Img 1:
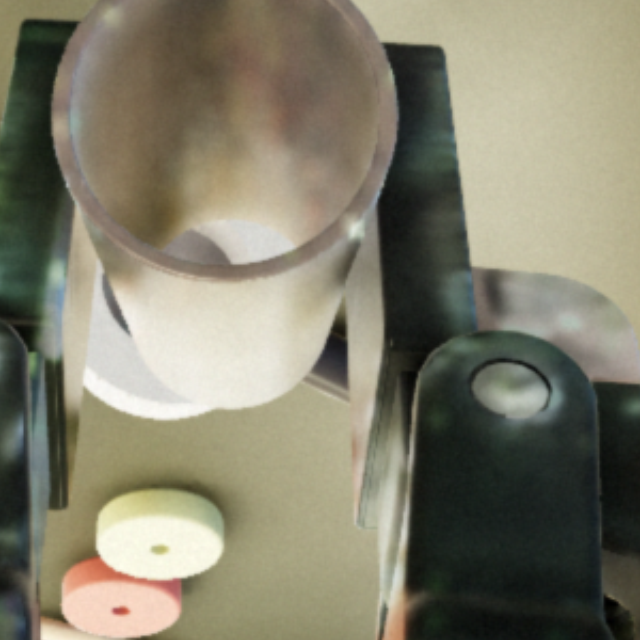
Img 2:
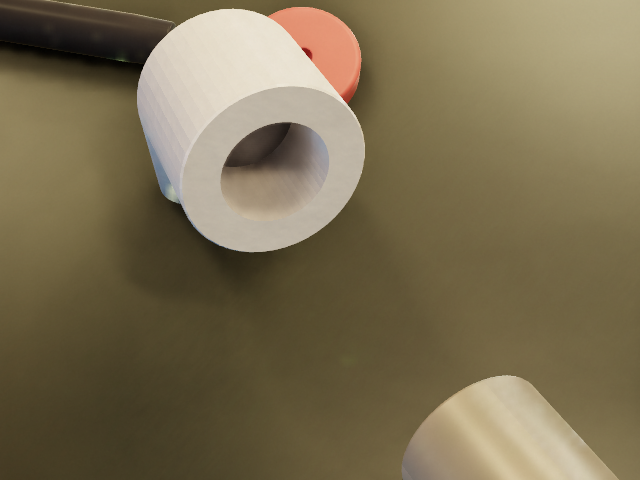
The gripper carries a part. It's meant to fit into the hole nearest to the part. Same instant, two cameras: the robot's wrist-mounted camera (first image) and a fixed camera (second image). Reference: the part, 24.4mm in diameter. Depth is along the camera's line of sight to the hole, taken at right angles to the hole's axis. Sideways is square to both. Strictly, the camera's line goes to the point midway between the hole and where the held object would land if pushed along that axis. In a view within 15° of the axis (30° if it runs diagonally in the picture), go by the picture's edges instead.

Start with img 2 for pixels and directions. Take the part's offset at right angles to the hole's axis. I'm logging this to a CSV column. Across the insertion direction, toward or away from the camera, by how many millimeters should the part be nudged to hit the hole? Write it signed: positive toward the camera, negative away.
-17.6
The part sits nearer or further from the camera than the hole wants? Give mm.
Nearer, 17.6 mm.
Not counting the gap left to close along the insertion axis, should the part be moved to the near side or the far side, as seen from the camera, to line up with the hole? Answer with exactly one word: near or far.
far
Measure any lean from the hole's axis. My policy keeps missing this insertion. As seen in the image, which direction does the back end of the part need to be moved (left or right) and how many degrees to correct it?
Left, 5 degrees
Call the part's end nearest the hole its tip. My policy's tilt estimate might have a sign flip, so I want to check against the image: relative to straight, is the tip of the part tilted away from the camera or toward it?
The tip is tilted toward the camera.
